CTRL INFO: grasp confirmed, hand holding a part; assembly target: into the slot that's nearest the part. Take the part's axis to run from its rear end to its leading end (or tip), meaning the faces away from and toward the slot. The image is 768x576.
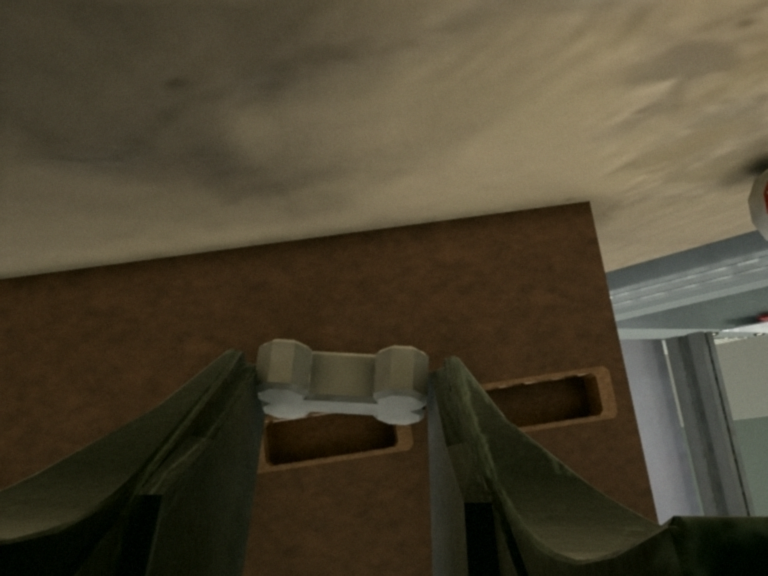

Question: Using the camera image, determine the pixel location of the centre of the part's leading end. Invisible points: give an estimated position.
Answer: (344, 399)
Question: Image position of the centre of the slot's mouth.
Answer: (330, 434)
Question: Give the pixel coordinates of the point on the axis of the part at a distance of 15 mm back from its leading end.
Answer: (342, 369)
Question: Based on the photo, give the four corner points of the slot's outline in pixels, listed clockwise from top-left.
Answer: (261, 422), (392, 402), (399, 446), (266, 467)
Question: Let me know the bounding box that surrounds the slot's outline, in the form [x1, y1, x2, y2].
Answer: [261, 402, 399, 467]
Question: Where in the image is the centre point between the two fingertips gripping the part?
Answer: (342, 352)
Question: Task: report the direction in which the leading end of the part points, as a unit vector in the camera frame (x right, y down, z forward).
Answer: [-0.02, 0.49, 0.87]
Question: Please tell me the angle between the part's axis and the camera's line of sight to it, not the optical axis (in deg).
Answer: 21 deg
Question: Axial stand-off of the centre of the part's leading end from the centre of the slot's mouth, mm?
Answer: Can't tell exactly when looking along the axis: roughly 21 to 41 mm. A look from the side would settle it.
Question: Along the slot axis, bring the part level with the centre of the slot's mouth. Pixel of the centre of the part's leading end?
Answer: (344, 408)
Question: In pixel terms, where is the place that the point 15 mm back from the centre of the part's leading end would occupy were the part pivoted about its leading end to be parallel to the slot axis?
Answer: (343, 394)
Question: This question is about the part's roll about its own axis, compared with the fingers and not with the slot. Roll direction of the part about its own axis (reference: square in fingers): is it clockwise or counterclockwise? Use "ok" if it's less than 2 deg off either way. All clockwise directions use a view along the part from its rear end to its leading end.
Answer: clockwise
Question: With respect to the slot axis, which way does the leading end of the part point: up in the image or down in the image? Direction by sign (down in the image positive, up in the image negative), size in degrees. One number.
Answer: 18
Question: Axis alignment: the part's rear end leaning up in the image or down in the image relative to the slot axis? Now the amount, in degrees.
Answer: up, 18 deg
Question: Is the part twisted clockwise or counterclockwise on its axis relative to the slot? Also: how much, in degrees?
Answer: clockwise, 12 deg
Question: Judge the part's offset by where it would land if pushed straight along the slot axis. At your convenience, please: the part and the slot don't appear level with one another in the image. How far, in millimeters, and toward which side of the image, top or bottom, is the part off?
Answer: Toward the top, 6.5 mm
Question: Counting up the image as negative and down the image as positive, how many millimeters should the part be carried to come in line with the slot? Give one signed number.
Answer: +6.5 mm
